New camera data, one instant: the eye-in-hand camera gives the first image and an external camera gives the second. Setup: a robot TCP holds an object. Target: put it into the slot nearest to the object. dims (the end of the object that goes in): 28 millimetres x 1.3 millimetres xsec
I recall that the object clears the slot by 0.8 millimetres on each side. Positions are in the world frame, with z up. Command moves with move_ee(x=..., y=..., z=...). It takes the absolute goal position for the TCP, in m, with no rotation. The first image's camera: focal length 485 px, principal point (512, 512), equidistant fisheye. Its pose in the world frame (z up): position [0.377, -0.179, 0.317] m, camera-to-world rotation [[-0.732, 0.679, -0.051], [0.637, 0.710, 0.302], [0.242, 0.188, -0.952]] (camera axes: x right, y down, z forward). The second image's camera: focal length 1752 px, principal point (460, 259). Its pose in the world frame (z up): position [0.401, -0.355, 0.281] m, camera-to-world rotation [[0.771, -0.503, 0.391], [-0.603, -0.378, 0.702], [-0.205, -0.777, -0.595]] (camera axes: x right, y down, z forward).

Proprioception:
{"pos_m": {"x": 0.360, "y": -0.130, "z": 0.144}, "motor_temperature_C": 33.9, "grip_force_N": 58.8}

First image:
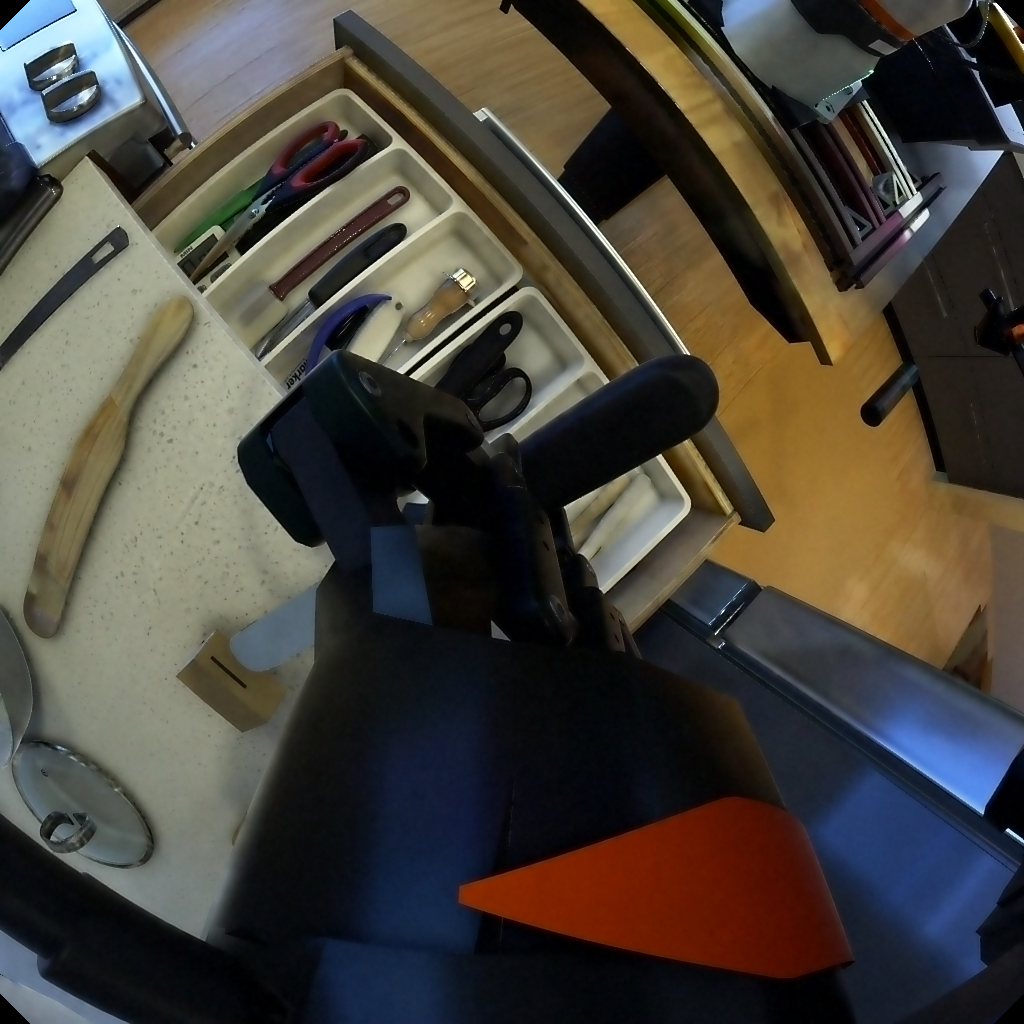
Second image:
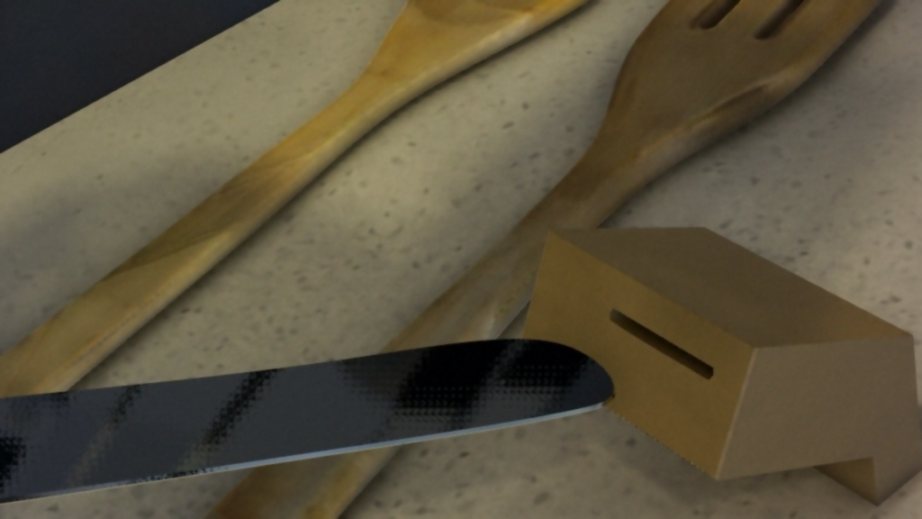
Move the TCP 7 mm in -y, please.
move_ee(x=0.360, y=-0.137, z=0.144)

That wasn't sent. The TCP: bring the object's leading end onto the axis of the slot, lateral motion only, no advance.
move_ee(x=0.361, y=-0.129, z=0.146)

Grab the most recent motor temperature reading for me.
33.9 C
